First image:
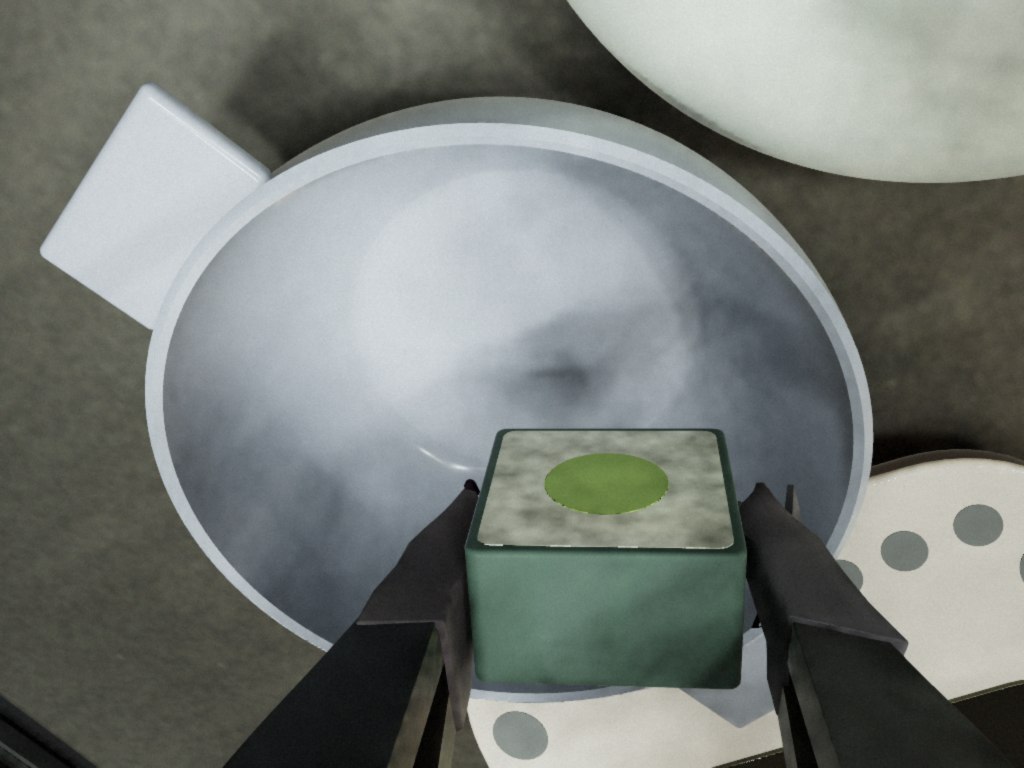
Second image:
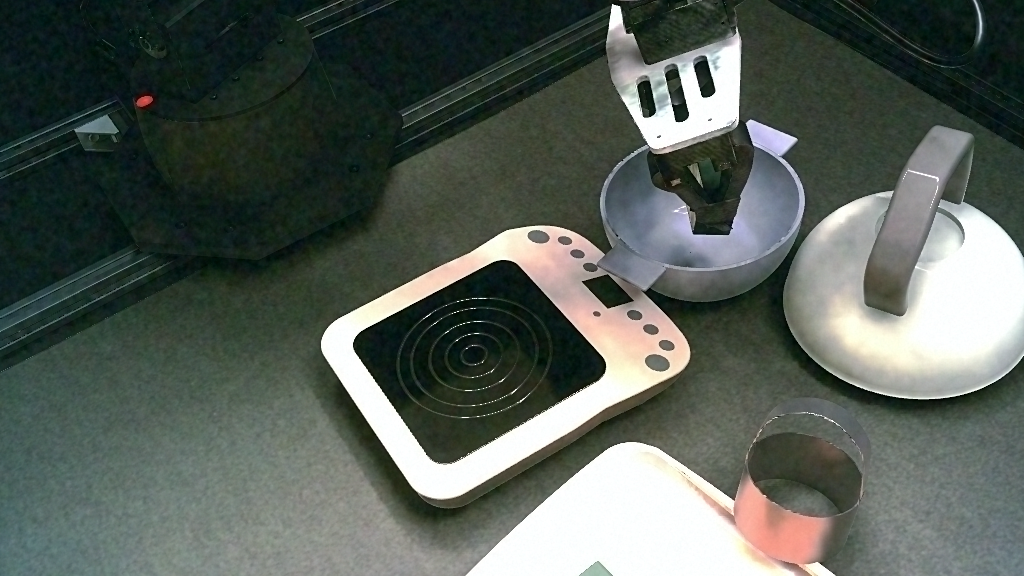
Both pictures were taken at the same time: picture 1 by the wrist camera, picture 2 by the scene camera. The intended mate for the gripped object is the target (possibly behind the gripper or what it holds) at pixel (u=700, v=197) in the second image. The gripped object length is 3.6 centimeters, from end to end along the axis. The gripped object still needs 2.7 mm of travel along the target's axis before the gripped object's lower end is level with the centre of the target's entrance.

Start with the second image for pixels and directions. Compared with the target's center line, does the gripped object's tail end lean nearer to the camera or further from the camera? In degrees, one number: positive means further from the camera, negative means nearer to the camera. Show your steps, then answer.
If it were straight, the gripped object would be seen about 46° from end-on
It's seen about 49° from end-on
Its tail end leans 49 - 46 = 3° further from the camera, so its leading end points nearer to the camera
Answer: +3
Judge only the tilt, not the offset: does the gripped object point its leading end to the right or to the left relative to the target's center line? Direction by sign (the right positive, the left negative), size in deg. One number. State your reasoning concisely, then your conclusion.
Leading end at (706, 214)
30 mm back along its center line: (715, 176)
If it were straight, that would be at (706, 176)
The difference has a component of 9.7 px to the right
At about 1.78 px/mm, that's 9.7 / 1.78 = 5.4 mm
Its tail end leans asin(5.4 / 30) = 10° that way, so its leading end points to the left
Answer: -10
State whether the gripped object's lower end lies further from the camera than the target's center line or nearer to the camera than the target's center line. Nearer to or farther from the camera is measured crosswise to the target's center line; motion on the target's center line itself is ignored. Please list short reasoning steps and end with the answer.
The second image: leading end at (706, 214), target at (700, 197)
The first image: leading end at (609, 485), target at (498, 474)
Let g be the gap along the axis, d the offset away from the second image's camera, and s the offset to the right in the second image
s ≈ 3.0 mm
In the second image it looks -10.6 mm out along the axis: 0.73 g + 0.68 d = -10.6
In the first image it looks 18.3 mm across the axis (right is positive): -1.0 d - 0.04 s = 18.3
Solving: g = 2.6 mm, d = -18.4 mm
Answer: Nearer
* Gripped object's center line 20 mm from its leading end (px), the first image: (607, 553)
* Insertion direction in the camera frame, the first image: [0.09, -0.56, 0.82]
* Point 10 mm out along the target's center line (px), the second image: (700, 184)
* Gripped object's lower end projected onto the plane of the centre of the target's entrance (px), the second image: (706, 218)
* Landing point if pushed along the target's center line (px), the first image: (610, 474)
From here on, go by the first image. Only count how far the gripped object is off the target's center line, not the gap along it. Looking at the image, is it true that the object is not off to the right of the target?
No
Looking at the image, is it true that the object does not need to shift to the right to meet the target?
Yes
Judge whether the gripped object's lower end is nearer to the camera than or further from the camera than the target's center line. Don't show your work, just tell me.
Nearer
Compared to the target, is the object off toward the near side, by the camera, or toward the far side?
Toward the near side, 2.3 mm.
